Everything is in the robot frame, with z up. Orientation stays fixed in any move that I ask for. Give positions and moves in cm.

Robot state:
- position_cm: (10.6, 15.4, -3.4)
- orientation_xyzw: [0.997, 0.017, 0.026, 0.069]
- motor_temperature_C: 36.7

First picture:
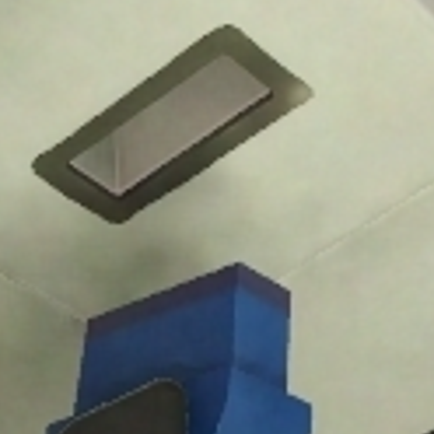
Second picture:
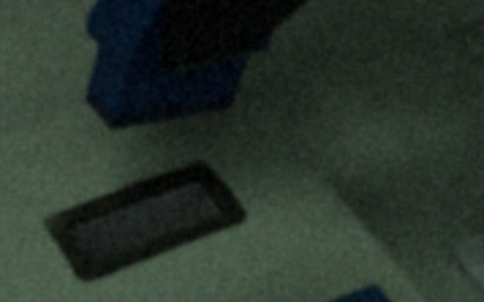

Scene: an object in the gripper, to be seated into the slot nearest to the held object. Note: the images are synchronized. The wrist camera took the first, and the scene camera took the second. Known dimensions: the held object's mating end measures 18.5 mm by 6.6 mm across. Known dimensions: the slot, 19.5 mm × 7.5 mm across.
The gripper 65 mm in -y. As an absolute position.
(10.6, 8.9, -3.4)
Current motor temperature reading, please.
36.7 C
